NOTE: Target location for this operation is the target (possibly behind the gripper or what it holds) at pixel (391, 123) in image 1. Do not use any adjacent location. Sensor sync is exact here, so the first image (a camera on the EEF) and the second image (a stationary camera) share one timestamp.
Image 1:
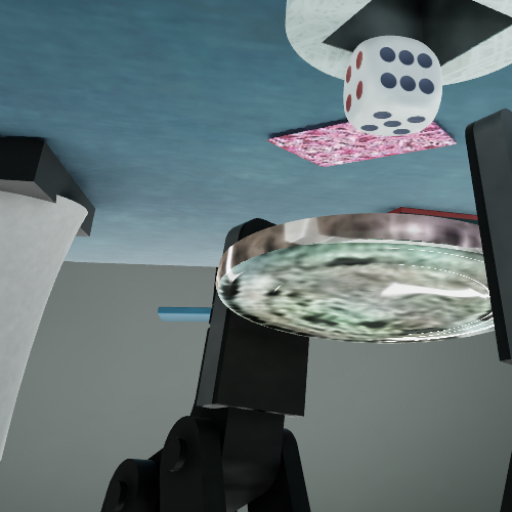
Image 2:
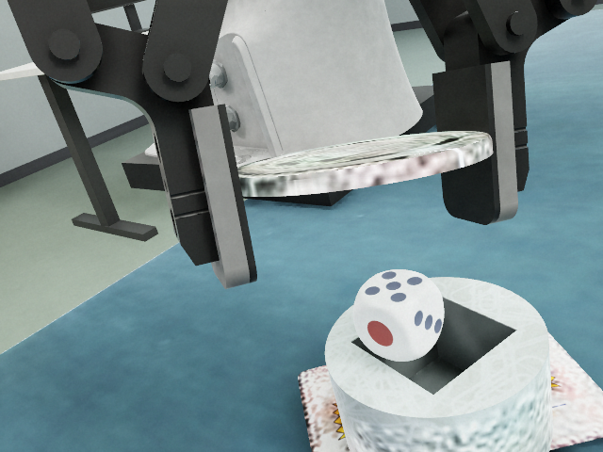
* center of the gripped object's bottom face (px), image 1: (379, 282)
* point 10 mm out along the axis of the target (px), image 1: (393, 169)
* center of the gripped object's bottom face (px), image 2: (356, 168)
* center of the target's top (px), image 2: (393, 285)
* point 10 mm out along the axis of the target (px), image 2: (386, 251)
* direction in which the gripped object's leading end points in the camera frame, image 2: [0.16, 0.97, 0.21]
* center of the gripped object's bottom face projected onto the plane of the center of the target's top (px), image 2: (379, 285)
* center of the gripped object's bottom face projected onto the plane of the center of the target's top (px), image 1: (375, 123)
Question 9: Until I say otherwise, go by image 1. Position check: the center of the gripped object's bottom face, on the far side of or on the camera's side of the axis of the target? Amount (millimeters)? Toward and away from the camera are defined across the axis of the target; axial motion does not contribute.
0 mm
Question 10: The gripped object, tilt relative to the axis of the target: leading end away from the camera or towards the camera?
away
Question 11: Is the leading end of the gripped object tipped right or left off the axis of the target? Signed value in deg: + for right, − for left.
0.5
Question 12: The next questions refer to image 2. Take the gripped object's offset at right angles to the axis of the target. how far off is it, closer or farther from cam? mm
farther, 1 mm
